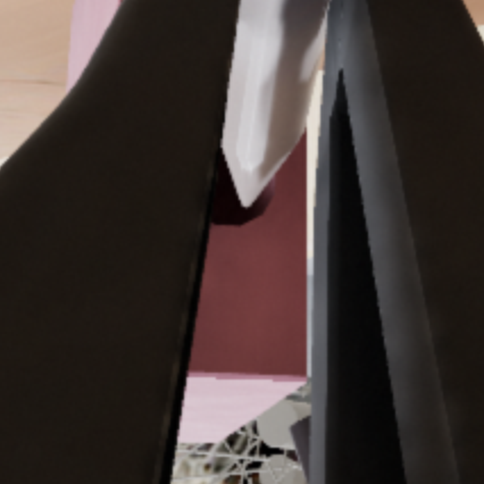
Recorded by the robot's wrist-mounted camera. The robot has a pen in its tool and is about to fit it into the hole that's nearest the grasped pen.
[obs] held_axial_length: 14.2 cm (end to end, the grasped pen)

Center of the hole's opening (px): (228, 176)
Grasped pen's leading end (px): (246, 202)
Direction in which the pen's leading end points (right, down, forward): [-0.13, 0.62, 0.77]
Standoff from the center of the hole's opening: 0.015 m
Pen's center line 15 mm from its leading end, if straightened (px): (287, 155)
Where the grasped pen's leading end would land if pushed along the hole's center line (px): (211, 243)

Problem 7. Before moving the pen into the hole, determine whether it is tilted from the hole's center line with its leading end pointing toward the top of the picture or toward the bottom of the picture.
Down

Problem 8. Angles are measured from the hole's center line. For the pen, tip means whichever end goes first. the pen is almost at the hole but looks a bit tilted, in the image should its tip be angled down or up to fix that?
its tip should be angled up.

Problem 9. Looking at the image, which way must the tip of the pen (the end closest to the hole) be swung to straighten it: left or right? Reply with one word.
left

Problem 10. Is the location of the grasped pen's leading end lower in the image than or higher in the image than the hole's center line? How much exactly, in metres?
0.007 m lower
